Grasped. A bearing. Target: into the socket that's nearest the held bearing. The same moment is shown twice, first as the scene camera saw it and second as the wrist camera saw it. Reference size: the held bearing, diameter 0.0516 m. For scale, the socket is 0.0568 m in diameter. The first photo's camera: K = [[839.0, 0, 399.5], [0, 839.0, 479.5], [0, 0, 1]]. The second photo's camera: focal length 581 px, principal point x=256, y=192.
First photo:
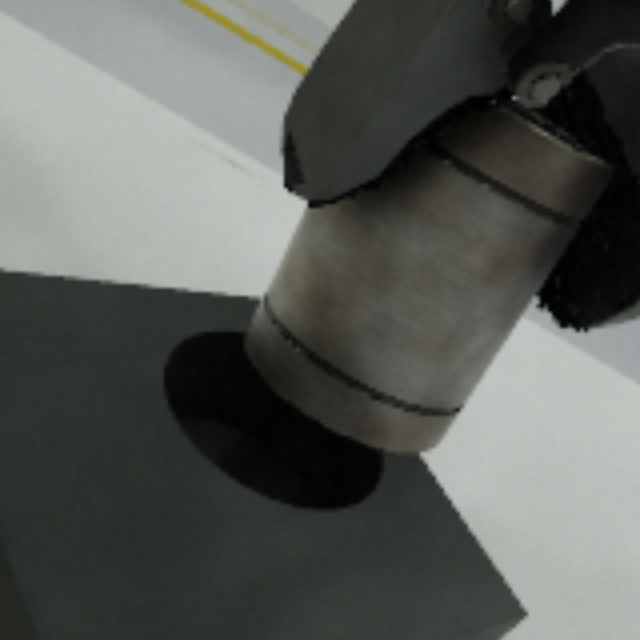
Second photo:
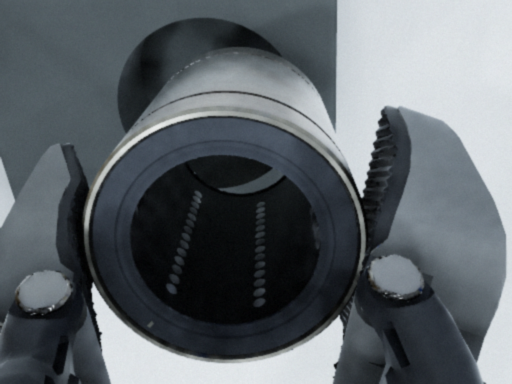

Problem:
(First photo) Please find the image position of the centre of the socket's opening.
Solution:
x=280, y=415
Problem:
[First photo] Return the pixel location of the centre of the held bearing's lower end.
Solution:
x=347, y=384
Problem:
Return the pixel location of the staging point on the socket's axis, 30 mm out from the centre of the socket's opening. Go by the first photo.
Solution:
x=343, y=321
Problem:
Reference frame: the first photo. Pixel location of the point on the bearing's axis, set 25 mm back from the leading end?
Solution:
x=397, y=293
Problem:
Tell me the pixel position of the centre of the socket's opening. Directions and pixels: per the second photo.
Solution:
x=208, y=110
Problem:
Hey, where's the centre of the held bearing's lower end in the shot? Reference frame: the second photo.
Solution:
x=240, y=136
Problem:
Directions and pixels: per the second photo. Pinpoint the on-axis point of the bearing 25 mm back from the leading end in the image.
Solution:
x=236, y=165
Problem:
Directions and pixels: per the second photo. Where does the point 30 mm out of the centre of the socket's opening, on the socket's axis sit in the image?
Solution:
x=194, y=155
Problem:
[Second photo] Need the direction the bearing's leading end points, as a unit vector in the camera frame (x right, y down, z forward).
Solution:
[0.01, -0.37, 0.93]
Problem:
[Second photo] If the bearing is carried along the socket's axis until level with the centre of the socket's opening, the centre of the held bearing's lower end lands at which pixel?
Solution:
x=243, y=117
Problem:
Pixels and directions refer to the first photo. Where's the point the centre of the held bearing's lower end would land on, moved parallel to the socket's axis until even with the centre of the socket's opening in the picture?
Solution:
x=319, y=423
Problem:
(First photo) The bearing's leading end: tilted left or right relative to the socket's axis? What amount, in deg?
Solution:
5.8° right
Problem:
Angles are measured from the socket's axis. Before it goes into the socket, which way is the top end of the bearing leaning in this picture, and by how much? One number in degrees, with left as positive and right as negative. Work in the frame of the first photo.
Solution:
5.8°
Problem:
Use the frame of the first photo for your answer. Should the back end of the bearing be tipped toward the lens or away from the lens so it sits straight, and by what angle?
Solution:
Toward the lens, 8.2°
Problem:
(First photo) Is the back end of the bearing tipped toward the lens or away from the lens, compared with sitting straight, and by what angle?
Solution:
Away from the lens, 8.2°
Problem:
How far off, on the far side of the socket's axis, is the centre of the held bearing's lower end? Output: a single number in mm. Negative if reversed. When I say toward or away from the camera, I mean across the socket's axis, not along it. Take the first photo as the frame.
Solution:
7
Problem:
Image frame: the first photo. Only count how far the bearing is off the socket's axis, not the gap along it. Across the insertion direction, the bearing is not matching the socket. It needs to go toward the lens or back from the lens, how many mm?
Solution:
Toward the lens, 7 mm.
